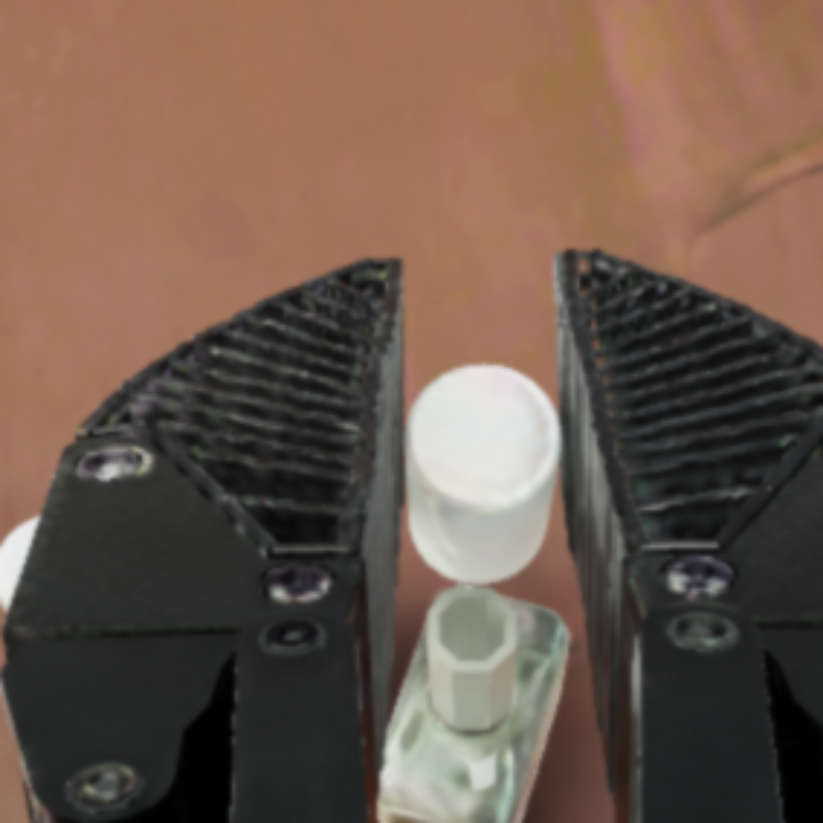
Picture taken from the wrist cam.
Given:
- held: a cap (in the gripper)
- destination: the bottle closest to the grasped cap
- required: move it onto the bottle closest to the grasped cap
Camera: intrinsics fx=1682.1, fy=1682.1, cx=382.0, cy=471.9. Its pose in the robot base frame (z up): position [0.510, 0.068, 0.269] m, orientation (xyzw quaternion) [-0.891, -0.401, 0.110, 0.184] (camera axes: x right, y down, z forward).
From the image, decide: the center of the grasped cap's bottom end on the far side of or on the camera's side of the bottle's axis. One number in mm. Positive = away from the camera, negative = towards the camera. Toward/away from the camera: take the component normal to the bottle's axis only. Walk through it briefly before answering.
Bottom at (477, 516), bottle at (472, 628)
Gap along the axis ≈ 23.4 mm
Pushed straight on, it lands at (477, 587)
Its miss has a component of 41.0 px away from the camera
Scale that way ≈ 7.3 px/mm
Offset = 41.0 / 7.3 = 5.6 mm
Answer: +5.6

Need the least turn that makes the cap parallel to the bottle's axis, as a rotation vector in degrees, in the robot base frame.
[-4, -6, 0]

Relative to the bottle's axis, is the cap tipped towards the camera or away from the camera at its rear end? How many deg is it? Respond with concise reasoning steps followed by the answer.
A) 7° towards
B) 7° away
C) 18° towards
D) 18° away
Bottom at (477, 516)
30 mm back along its center line: (483, 434)
If it were straight, that would be at (478, 400)
The difference has a component of 33.4 px towards the camera
At about 8.9 px/mm, that's 33.4 / 8.9 = 3.8 mm
Its rear end leans asin(3.8 / 30) = 7° that way, so its bottom points away from the camera
Answer: A

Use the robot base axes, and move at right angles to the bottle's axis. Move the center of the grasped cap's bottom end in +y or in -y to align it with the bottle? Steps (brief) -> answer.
Move right ≈ -0.6 mm, along [0.68, 0.74, 0.00]
Move away from the camera ≈ -5.6 mm, along [-0.74, 0.68, 0.00]
y: -0.6 × 0.74 + -5.6 × 0.68 = -4.3 mm
Answer: -y

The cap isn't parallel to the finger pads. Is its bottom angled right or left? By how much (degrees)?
left, 1°

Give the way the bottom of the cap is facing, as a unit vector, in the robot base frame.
[-0.10, 0.07, -0.99]
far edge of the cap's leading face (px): (478, 451)
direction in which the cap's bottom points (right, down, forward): [0.04, 0.30, 0.95]
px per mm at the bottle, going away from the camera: 7.4
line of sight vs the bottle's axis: 19°
